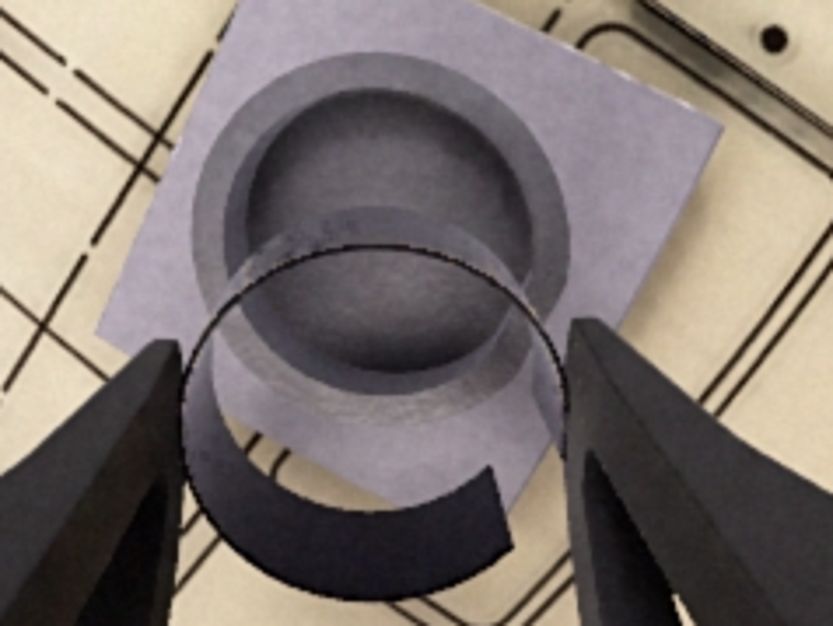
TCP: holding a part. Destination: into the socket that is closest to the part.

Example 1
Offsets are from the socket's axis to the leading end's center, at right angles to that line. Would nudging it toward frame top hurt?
No
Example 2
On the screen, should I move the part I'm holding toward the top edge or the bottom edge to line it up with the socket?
top
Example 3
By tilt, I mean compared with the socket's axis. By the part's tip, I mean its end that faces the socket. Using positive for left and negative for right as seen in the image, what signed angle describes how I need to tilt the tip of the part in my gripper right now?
-12.6°
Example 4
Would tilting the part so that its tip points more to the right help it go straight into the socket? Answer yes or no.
yes
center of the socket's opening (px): (373, 246)
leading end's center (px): (372, 368)
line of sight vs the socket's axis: 17.4 degrees
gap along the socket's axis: 18.4 mm
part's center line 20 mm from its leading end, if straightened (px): (334, 424)
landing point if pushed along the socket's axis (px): (399, 329)
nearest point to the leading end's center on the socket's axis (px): (342, 276)
